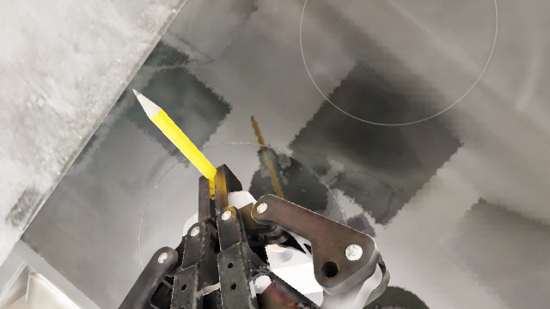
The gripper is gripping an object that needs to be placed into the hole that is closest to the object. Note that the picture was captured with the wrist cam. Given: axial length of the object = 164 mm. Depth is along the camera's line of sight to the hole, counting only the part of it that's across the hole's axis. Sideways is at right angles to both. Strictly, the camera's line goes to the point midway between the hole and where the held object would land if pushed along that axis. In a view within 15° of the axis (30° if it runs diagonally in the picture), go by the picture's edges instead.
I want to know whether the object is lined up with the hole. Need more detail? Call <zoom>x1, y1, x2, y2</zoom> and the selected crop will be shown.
<zoom>220, 200, 320, 300</zoom>
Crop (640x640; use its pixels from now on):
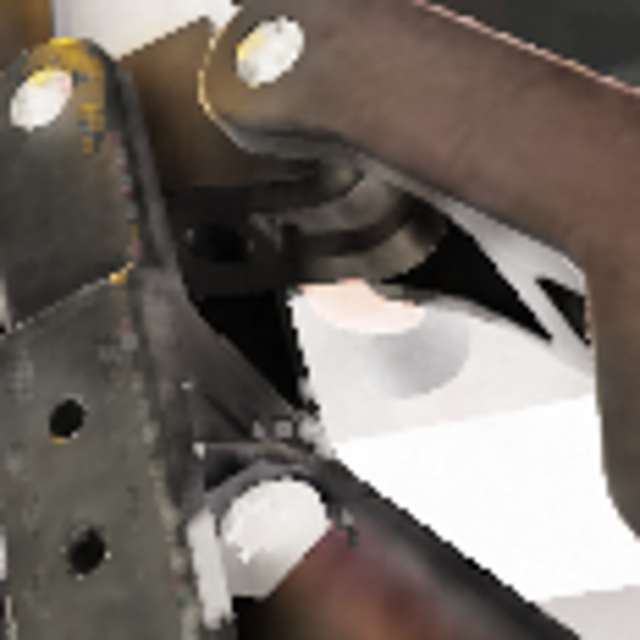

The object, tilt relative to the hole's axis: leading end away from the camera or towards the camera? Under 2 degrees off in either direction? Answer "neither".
Away

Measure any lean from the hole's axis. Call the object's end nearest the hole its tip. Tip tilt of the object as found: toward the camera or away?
As found, the tip is tilted 8° away from the camera.

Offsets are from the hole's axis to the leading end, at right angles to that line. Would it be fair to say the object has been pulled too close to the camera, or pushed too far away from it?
pushed

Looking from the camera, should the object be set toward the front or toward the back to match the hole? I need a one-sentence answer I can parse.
It should be set toward the front.

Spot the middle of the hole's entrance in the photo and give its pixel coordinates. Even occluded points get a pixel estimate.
(416, 352)

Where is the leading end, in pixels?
(394, 315)

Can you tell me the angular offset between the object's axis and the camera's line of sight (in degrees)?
36 degrees

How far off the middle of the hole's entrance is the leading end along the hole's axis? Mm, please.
5.0 mm

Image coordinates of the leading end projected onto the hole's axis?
(399, 330)
